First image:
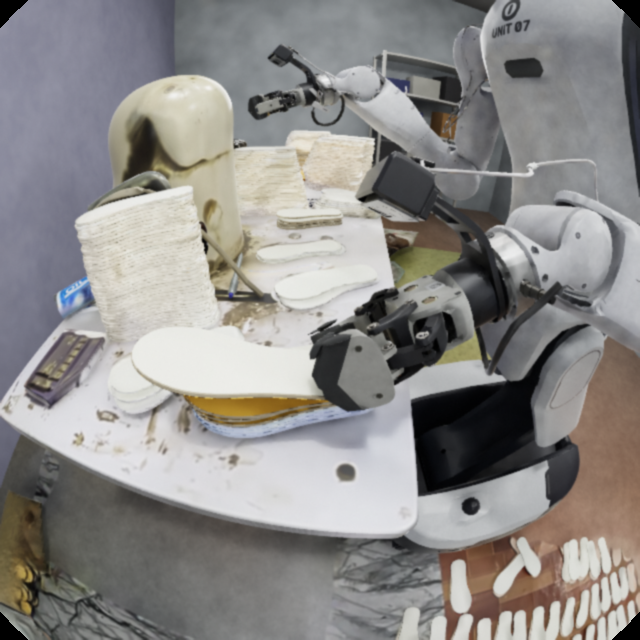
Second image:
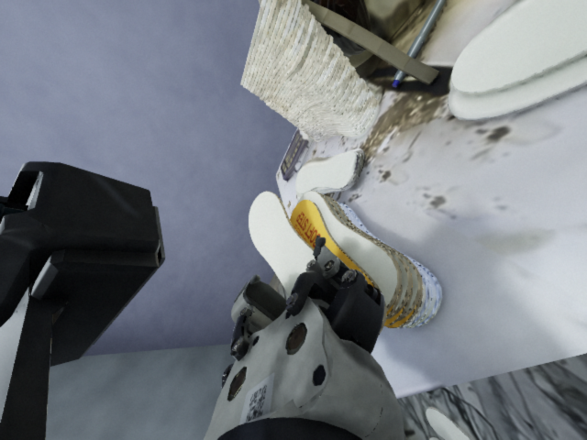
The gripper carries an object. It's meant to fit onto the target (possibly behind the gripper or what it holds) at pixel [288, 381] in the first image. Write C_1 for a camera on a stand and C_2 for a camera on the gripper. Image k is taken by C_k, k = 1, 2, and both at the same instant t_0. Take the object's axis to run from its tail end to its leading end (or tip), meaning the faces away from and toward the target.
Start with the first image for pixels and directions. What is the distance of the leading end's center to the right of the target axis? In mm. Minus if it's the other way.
-29

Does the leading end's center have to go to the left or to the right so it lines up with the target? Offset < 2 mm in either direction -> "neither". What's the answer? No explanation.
right
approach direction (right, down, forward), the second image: [0.87, 0.22, 0.43]
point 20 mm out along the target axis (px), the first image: (287, 366)

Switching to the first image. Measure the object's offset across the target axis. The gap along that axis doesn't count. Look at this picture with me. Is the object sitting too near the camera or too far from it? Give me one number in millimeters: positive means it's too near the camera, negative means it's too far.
+10 mm

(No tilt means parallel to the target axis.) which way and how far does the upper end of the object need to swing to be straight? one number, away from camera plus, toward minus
-6.6°
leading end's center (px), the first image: (251, 371)
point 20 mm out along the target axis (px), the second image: (299, 250)
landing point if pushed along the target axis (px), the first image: (257, 395)
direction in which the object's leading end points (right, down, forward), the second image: [0.72, 0.21, 0.66]
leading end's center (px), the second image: (279, 243)

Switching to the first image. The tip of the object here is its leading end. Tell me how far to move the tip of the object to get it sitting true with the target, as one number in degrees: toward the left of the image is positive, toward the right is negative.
-14.5°

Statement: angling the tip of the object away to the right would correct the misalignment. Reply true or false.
true
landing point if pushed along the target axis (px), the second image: (302, 247)
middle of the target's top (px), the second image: (314, 253)

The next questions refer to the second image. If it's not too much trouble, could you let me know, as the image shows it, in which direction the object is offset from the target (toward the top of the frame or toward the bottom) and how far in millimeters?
Toward the top of the frame, 4 mm

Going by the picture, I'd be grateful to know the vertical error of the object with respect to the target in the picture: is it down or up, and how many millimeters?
Up, 4 mm
